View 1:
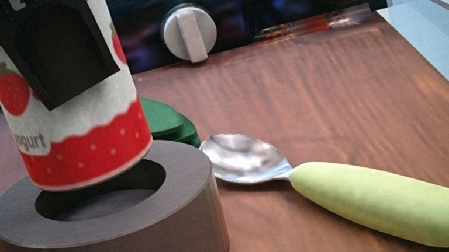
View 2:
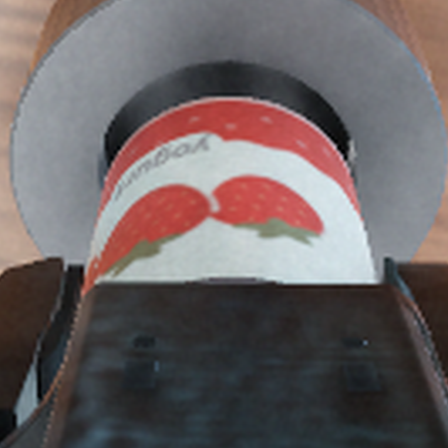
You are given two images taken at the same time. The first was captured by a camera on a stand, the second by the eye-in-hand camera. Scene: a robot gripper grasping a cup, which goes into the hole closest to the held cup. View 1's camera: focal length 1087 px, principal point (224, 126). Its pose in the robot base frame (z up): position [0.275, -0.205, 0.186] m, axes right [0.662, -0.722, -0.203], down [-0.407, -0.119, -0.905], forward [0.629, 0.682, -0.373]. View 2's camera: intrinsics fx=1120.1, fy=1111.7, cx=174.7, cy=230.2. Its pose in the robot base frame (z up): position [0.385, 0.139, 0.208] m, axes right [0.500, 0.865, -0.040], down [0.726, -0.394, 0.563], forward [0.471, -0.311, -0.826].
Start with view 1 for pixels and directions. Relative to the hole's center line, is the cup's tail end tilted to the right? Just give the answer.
No
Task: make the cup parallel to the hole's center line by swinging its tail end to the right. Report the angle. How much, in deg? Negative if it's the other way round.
+5
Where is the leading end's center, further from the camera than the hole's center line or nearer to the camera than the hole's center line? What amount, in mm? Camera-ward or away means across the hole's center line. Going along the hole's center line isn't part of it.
Further, 0.4 mm
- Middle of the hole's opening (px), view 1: (100, 188)
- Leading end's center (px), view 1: (93, 160)
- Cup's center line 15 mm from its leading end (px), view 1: (78, 122)
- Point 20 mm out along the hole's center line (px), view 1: (86, 137)
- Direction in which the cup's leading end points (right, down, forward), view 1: [0.28, 0.88, 0.38]
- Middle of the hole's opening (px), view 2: (226, 178)
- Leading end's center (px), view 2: (228, 210)
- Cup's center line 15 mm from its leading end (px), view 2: (228, 253)
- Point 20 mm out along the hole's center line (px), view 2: (225, 239)
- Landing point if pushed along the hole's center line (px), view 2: (228, 178)
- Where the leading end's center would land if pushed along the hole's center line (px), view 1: (100, 187)
